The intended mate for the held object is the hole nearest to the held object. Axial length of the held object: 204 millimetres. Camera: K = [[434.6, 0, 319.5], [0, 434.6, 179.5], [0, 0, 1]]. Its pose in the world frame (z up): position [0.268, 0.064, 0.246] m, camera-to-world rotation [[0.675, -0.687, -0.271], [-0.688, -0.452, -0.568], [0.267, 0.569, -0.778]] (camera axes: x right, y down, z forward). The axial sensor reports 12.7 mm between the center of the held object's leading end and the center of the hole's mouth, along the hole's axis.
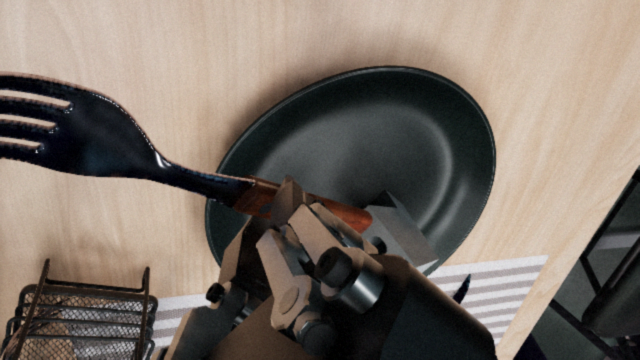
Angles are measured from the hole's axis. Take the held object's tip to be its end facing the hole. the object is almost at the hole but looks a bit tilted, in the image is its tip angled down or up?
its tip is angled down.
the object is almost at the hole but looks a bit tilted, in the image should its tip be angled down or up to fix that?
its tip should be angled up.
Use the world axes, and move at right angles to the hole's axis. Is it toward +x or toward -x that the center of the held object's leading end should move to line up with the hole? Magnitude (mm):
-x, 9.6 mm
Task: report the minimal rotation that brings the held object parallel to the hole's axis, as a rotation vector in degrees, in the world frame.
[9, 0, 1]
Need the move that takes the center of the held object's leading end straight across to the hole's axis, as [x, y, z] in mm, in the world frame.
[-9.6, -6.7, 10.9]
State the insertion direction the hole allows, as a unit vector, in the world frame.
[0.00, -0.85, -0.52]
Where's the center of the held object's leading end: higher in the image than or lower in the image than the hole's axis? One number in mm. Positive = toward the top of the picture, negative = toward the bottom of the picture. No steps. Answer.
16.0
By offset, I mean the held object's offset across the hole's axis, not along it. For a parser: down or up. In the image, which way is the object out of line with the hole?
up
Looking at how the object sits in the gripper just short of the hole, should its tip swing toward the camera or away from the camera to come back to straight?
Its tip should swing 4° away from the camera.
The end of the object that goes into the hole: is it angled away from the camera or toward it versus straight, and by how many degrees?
Toward the camera, 4°
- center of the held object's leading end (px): [360, 224]
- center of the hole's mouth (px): [370, 251]
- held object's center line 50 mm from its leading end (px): [312, 211]
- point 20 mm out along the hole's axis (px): [357, 253]
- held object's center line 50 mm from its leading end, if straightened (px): [320, 224]
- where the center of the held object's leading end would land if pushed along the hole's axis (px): [368, 223]
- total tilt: 9°
